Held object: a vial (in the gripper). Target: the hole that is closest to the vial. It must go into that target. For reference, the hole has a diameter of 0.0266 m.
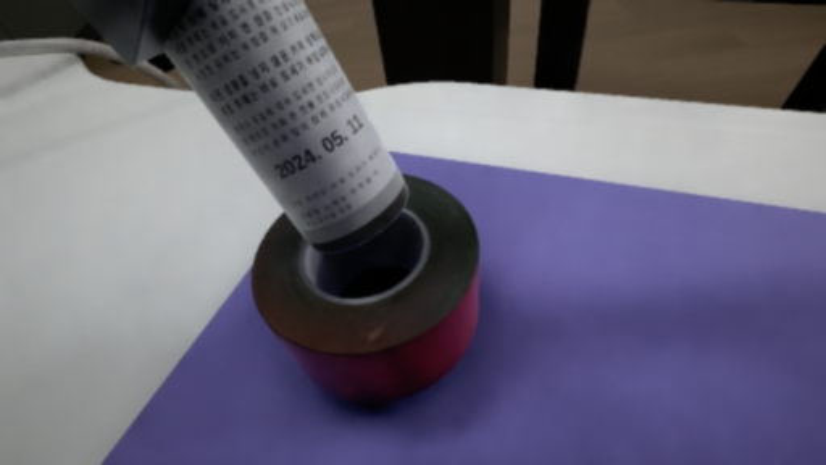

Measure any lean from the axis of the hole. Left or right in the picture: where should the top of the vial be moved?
Right

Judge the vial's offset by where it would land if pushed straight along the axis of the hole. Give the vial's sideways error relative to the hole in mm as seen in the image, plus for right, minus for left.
+2 mm

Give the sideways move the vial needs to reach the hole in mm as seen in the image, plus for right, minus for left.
-2 mm

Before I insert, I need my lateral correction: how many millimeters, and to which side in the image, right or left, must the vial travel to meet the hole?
2 mm, left

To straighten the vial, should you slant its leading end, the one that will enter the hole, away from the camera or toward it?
away

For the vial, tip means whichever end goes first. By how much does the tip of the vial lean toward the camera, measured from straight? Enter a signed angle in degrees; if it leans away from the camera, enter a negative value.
22°

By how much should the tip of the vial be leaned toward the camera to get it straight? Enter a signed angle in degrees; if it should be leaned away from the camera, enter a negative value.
-22°
